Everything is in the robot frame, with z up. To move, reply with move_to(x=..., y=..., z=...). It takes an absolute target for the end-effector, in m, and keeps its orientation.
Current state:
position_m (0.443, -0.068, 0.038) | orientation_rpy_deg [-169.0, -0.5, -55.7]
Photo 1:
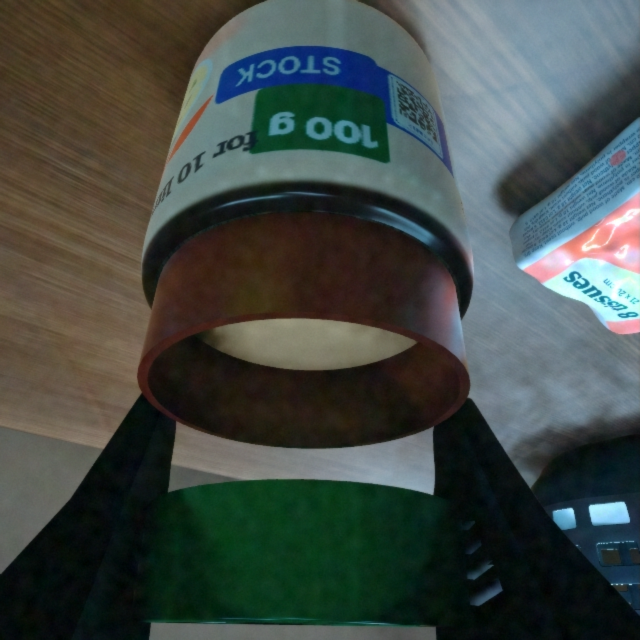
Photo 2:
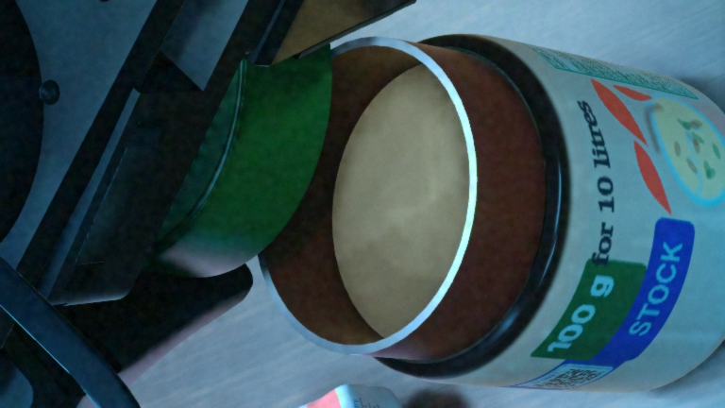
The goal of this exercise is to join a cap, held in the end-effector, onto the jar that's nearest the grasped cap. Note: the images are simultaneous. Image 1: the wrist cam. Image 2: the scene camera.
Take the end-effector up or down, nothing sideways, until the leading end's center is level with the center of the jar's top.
move_to(x=0.443, y=-0.068, z=0.023)

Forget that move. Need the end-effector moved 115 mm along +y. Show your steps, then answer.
Now at (0.443, -0.068, 0.038)
Move by (0.000, 0.115, 0.000)
x: 0.443 + 0.000 = 0.443
y: -0.068 + 0.115 = 0.047
z: 0.038 + 0.000 = 0.038
=> move_to(x=0.443, y=0.047, z=0.038)
